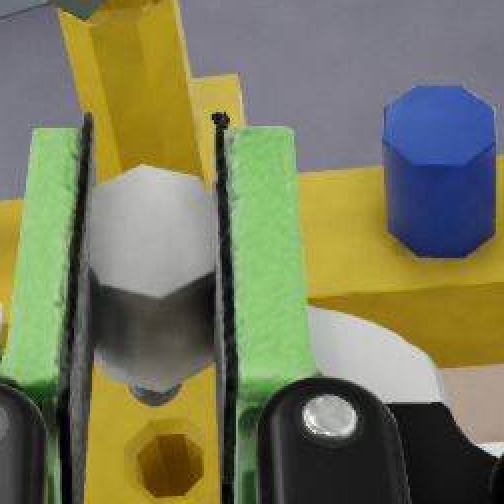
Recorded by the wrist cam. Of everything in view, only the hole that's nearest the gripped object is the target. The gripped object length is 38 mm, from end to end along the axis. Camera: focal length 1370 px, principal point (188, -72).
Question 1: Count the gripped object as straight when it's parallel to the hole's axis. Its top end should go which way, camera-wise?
Away from the camera.

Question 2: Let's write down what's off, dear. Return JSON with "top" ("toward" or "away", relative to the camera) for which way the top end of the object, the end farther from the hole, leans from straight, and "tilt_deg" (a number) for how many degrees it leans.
{"top": "toward", "tilt_deg": 8}

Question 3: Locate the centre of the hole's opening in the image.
(168, 459)

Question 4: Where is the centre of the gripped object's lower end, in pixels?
(155, 394)

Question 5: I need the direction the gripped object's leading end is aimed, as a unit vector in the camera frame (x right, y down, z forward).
[0.00, 0.71, 0.70]

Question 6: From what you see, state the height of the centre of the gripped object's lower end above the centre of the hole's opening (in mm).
15.5

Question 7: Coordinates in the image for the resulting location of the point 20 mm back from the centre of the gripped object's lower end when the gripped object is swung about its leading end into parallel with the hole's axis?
(131, 297)

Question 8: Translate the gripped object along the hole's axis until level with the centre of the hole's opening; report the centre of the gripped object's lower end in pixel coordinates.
(171, 460)
